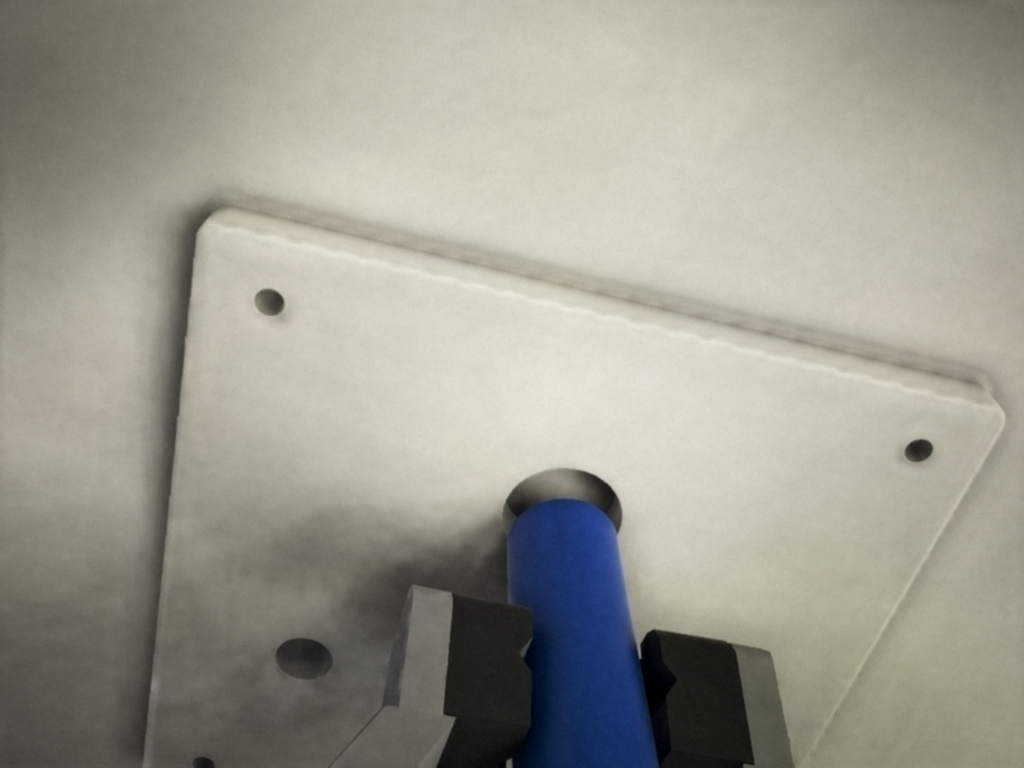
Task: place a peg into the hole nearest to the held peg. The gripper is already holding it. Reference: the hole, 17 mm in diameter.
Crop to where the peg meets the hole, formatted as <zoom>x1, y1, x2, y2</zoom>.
<zoom>310, 268, 810, 768</zoom>
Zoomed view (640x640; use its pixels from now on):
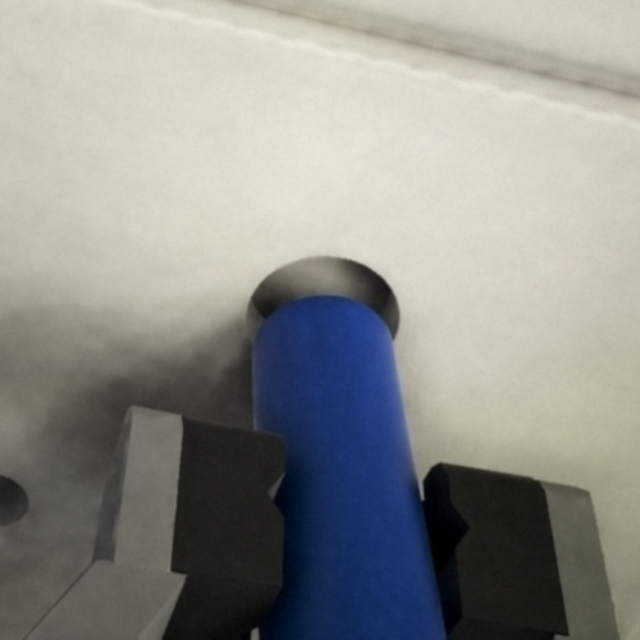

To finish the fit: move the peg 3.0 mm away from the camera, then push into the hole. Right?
Not yet. That move goes the wrong way. Shift the peg 3.0 mm toward the camera. Then slide it straight in.

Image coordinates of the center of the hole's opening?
(322, 320)

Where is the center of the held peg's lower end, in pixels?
(322, 349)

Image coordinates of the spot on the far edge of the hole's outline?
(326, 379)

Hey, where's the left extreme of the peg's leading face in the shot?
(252, 354)

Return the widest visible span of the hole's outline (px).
151 px

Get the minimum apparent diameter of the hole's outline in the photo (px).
120 px

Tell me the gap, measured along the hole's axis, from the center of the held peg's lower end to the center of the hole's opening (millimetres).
1.6 mm

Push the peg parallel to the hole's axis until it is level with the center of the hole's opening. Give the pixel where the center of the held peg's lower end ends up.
(321, 341)

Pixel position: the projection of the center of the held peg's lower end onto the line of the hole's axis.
(323, 328)
